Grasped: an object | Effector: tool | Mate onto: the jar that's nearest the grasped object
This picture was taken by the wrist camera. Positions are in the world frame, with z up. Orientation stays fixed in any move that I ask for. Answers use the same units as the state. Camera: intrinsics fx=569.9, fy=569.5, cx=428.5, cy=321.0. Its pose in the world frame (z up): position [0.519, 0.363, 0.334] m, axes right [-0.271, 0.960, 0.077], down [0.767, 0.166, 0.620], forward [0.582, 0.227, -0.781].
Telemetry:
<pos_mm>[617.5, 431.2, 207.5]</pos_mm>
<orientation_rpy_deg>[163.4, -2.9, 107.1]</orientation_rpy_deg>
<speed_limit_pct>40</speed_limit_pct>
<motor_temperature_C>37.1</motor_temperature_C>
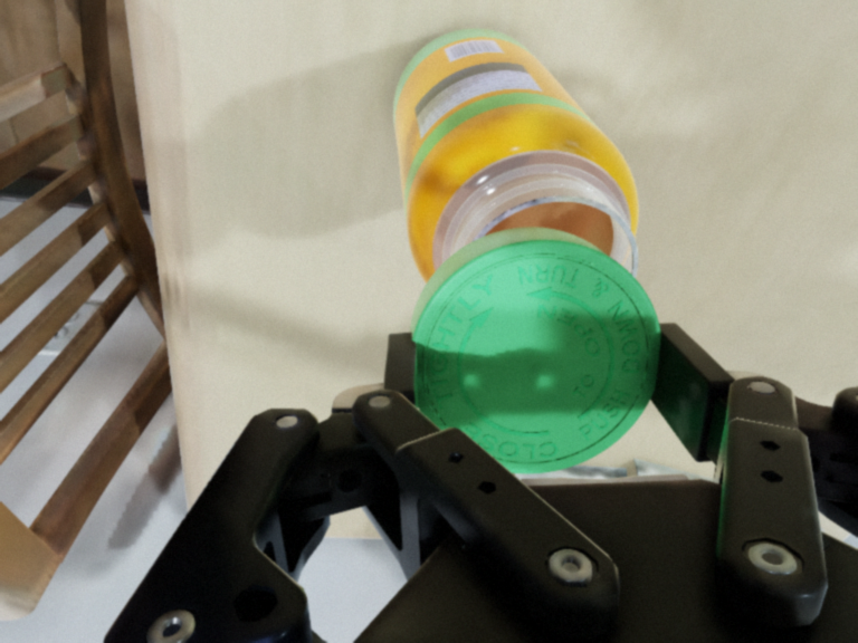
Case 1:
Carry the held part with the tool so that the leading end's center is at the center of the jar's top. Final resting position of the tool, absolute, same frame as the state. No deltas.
[610.0, 442.4, 182.1]
